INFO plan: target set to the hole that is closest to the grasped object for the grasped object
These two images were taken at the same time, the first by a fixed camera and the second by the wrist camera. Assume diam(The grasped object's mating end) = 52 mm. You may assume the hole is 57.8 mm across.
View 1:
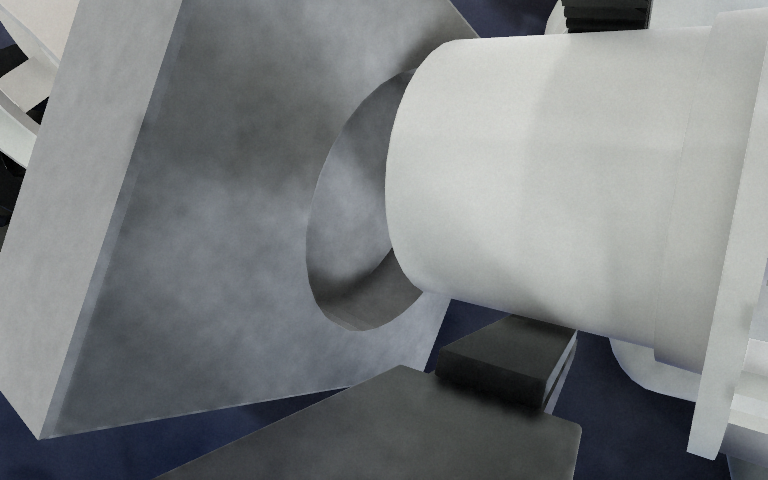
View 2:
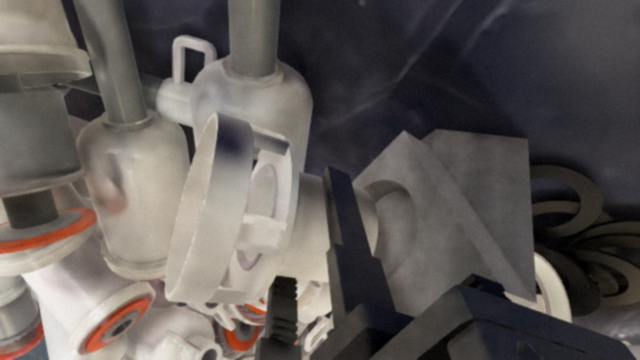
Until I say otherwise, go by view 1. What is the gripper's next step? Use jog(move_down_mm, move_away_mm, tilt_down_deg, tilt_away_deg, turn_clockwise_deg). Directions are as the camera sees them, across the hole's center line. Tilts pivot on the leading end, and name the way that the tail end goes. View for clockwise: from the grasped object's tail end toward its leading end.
jog(10.4, -3.0, 10, -1, 0)

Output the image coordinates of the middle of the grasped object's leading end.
(453, 171)

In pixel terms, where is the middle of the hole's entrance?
(404, 207)

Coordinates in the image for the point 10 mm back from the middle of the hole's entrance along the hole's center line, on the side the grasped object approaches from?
(443, 221)

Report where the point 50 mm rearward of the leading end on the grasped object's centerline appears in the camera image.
(735, 200)

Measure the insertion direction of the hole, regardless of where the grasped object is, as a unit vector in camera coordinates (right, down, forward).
[-0.77, -0.32, 0.55]

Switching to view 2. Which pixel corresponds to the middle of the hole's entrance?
(372, 230)

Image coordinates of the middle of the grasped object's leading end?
(349, 235)

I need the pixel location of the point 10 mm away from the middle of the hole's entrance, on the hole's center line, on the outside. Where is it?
(358, 225)

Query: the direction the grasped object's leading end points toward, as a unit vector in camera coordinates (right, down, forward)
[0.87, 0.24, 0.43]

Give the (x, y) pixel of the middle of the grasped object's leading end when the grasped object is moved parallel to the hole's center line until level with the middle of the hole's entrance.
(358, 238)

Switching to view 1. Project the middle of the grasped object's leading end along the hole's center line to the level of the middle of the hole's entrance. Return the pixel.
(427, 164)

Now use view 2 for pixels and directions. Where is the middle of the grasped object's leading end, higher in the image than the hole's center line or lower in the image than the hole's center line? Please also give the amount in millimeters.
lower, 6.7 mm

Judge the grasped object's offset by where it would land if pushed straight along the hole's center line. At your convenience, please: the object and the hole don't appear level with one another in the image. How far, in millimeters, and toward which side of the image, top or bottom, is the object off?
Toward the bottom, 6.7 mm
